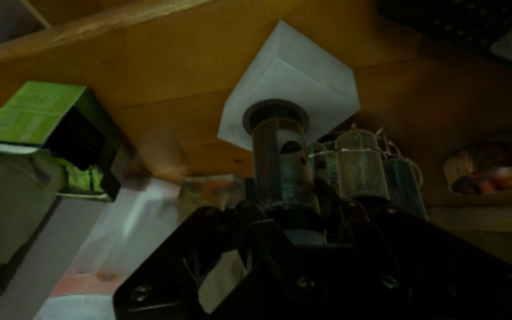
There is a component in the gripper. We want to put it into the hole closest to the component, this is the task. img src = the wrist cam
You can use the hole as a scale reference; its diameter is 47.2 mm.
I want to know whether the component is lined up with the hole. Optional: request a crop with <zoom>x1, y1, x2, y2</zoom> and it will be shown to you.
<zoom>160, 50, 380, 270</zoom>
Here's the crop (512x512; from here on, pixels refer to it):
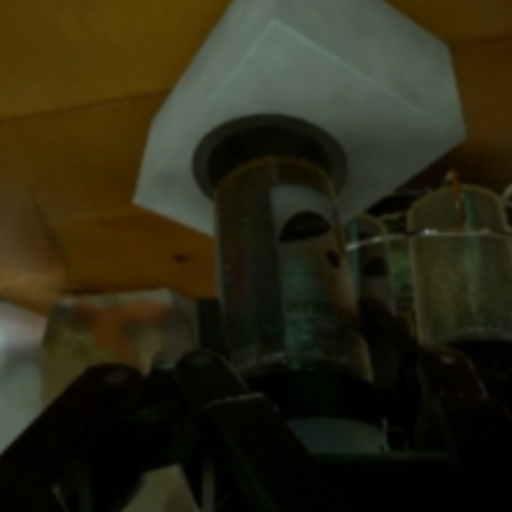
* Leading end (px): [272, 197]
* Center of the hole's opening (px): [268, 173]
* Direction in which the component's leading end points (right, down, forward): [-0.03, -0.80, 0.60]
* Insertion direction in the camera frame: [0.10, -0.83, 0.55]
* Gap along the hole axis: 11 mm
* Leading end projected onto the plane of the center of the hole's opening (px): [274, 174]

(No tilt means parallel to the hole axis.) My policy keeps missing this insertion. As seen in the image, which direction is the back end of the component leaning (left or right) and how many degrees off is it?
Right, 7 degrees

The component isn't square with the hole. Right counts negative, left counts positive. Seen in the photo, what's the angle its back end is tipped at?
-7°

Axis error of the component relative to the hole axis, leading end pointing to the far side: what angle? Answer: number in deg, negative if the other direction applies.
3

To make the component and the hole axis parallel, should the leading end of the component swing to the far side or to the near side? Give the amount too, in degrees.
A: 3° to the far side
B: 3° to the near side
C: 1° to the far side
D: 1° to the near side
B

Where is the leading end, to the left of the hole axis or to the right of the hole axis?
Right

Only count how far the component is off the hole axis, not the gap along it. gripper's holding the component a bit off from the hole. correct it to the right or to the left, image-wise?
to the left
